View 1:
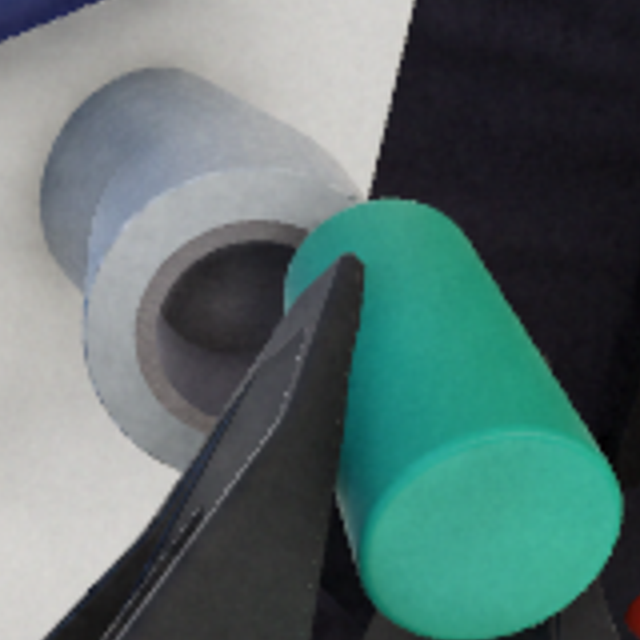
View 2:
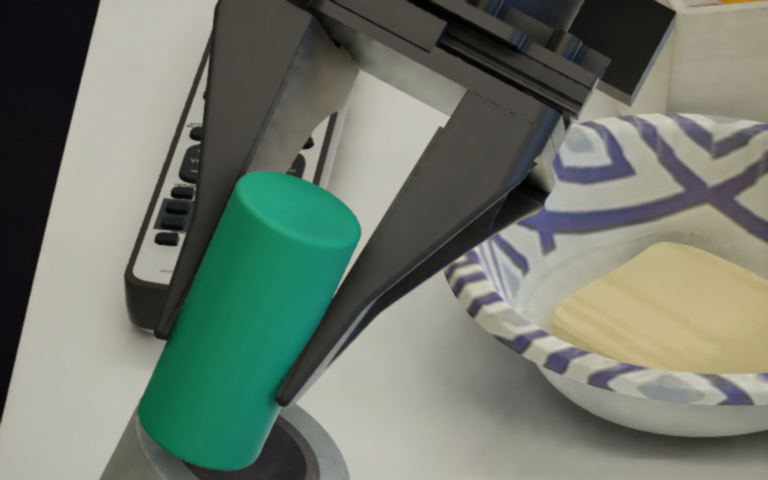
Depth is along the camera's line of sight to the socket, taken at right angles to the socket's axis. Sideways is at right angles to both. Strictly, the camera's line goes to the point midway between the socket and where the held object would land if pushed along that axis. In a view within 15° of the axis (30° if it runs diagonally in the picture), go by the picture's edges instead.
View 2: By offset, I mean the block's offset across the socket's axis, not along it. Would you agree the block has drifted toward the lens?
Yes

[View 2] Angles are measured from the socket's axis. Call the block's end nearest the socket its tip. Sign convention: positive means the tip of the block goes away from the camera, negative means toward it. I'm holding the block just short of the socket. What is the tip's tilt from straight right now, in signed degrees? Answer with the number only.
-6.7

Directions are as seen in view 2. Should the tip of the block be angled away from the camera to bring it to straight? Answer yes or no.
yes

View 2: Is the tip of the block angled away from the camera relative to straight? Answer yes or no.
no

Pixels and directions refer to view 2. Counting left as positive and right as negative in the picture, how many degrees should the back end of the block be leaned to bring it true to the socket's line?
-3.3°

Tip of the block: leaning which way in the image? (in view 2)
Right

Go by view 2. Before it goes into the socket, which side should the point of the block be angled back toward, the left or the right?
It should be angled back toward the left.

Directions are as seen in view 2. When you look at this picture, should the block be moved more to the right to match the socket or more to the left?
right

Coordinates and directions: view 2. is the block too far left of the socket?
yes
